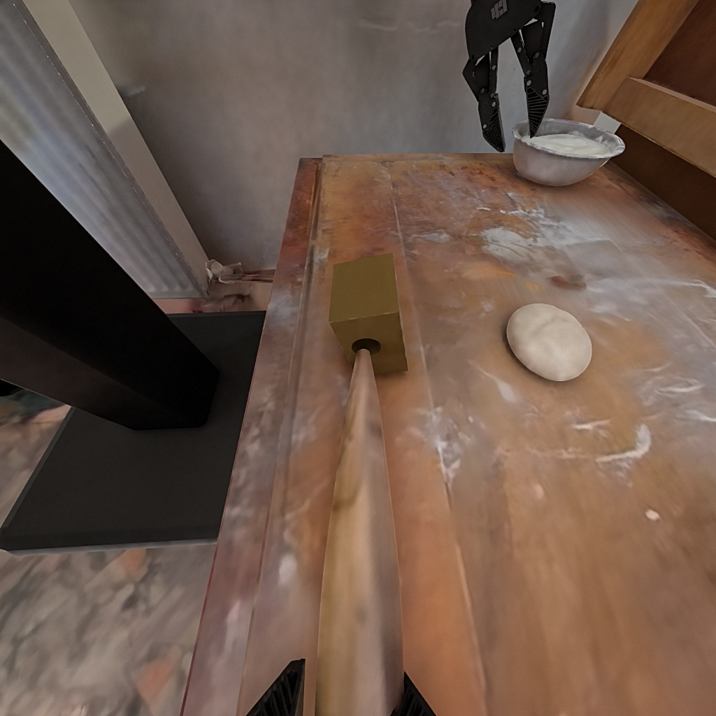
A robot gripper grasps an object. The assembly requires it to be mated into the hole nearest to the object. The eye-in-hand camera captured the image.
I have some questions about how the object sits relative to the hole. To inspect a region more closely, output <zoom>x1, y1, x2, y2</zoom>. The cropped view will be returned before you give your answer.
<zoom>270, 300, 430, 460</zoom>
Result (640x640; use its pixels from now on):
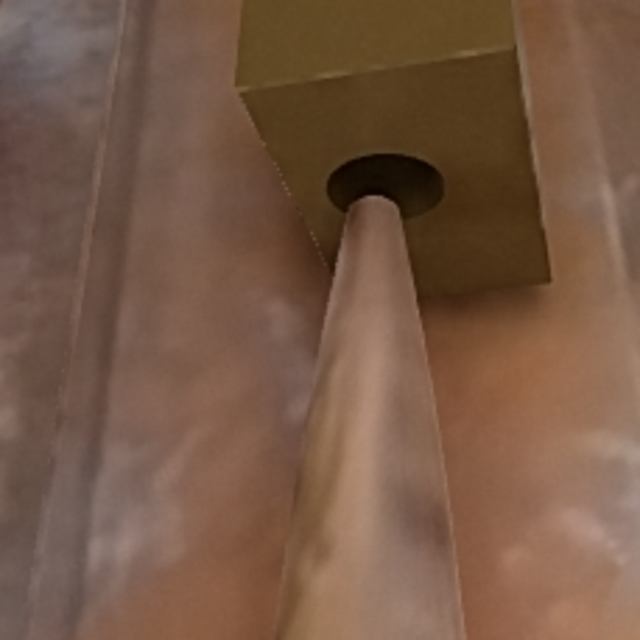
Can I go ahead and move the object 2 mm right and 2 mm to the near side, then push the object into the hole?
Not yet. That move goes the wrong way. Move the object 2 mm right and 2 mm to the far side. Then guide it straight in.
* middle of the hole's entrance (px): (385, 189)
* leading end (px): (373, 201)
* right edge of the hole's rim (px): (445, 188)
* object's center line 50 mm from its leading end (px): (370, 492)
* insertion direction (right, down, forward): [0.01, -0.85, 0.53]
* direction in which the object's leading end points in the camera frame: [0.02, -0.84, 0.54]
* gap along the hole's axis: 4 mm
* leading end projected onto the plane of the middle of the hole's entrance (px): (373, 182)
